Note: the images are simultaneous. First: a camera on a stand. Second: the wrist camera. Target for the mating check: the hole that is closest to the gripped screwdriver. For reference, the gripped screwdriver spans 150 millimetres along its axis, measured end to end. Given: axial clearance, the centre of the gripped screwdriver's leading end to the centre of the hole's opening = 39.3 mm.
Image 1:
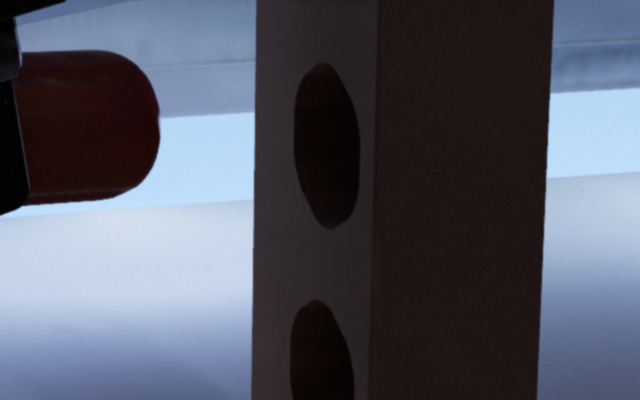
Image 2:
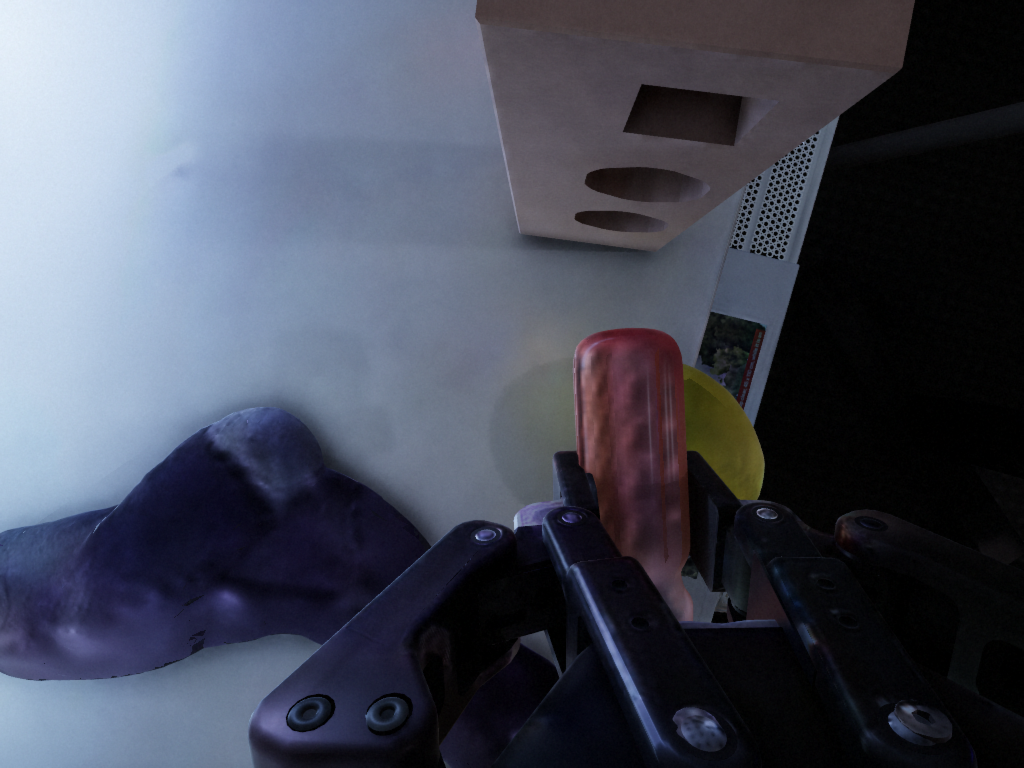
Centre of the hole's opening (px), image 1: [325, 146]
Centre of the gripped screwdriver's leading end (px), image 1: [141, 122]
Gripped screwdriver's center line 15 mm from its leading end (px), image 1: [74, 126]
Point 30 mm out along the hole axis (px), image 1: [187, 157]
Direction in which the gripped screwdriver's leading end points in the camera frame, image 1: [0.82, -0.07, 0.57]
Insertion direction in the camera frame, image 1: [0.92, -0.09, 0.39]
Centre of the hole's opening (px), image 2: [645, 186]
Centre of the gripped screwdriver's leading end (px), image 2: [624, 328]
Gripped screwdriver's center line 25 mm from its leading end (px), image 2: [629, 422]
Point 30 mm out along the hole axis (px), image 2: [628, 296]
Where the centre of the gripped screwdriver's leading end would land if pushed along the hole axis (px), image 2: [647, 178]
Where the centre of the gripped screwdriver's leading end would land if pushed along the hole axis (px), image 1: [325, 108]
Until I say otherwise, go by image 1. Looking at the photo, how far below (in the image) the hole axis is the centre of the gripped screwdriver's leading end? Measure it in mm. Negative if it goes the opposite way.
-8
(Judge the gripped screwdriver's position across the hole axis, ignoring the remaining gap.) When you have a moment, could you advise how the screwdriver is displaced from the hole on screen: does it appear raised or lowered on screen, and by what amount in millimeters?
Raised, 8 mm
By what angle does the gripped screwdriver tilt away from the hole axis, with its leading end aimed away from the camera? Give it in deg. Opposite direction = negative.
12
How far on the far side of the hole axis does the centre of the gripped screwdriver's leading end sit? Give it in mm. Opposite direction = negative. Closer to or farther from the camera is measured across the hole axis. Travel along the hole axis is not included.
-1
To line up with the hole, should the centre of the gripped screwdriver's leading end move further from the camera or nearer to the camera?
Further
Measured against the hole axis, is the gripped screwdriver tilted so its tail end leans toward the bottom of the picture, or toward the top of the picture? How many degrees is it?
1° up
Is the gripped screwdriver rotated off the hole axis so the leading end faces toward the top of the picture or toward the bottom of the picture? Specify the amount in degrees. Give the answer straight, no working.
1° down
